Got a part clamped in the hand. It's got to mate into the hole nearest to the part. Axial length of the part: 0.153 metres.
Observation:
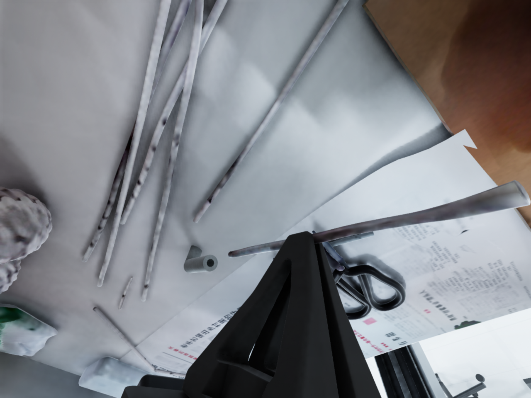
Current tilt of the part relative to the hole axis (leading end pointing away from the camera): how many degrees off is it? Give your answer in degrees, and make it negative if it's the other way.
0.4

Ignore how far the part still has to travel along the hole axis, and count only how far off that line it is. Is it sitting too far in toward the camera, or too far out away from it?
Too far out away from it

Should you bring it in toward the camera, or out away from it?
In toward the camera
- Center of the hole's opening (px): (210, 262)
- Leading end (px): (230, 254)
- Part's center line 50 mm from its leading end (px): (272, 245)
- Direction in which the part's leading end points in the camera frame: [-0.59, 0.28, 0.76]
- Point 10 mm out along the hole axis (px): (216, 262)
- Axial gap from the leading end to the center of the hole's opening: 25 mm
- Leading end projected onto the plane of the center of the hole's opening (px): (215, 257)
